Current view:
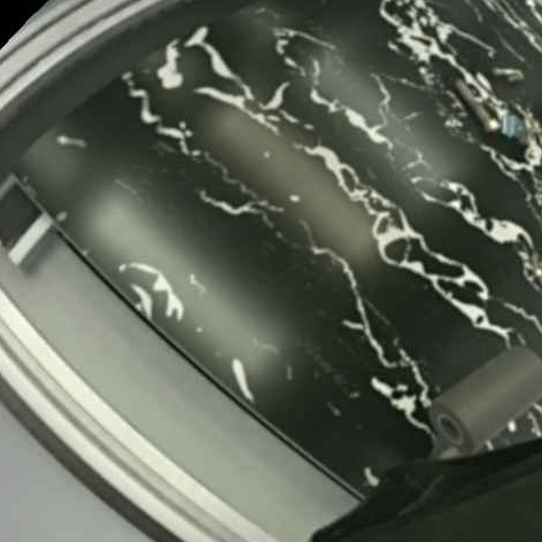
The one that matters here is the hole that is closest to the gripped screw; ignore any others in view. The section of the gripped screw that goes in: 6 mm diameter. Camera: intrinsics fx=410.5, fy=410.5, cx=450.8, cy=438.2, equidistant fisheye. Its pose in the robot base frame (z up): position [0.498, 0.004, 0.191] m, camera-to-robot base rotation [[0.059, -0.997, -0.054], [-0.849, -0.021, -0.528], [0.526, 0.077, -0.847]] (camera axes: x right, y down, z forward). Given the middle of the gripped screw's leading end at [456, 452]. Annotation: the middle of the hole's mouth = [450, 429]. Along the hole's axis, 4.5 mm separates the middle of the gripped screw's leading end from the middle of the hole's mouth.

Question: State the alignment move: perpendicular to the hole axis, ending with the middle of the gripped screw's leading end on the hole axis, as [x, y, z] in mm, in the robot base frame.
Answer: [5.7, 4.0, -5.3]
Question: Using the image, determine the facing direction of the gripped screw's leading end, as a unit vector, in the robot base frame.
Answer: [0.59, -0.81, 0.00]
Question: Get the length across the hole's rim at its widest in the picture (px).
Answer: 30 px
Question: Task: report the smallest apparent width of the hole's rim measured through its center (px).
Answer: 12 px
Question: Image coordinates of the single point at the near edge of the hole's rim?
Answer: [454, 425]
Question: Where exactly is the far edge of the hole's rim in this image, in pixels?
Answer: [445, 433]
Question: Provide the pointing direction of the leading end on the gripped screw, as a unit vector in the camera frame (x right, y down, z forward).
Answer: [0.72, -0.57, 0.40]
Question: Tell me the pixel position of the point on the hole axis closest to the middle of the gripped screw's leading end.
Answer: [441, 435]
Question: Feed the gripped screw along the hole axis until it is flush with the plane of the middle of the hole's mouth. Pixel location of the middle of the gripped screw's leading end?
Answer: [465, 445]
